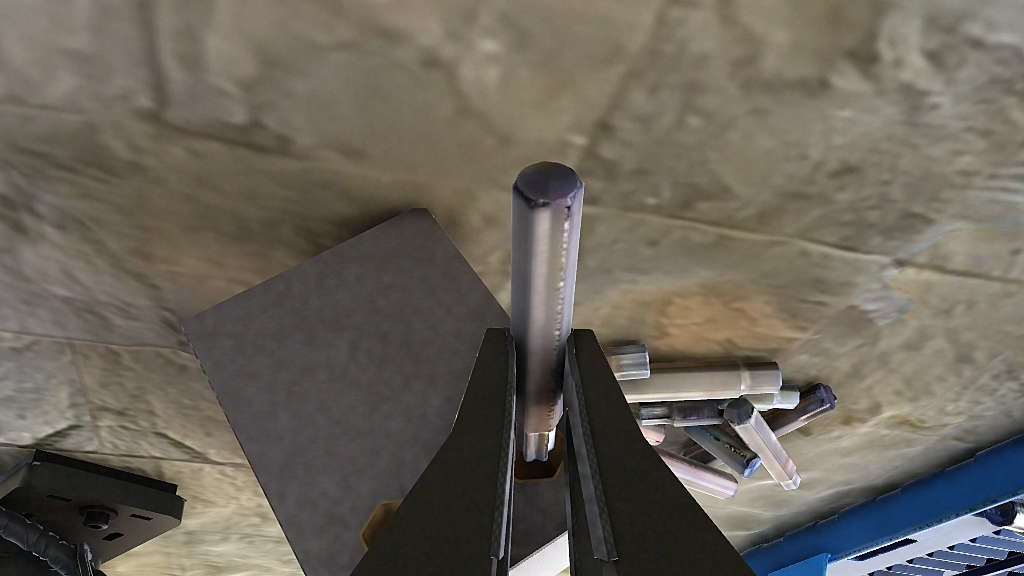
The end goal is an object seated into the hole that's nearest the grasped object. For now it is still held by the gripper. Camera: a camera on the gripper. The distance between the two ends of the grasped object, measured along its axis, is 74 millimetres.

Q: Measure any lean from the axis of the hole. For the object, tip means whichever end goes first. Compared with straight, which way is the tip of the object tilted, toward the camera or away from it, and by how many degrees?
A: Toward the camera, 9°

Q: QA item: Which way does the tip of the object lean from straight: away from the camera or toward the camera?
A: The tip leans 9° toward the camera.

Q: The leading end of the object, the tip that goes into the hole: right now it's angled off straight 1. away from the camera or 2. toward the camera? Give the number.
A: 2
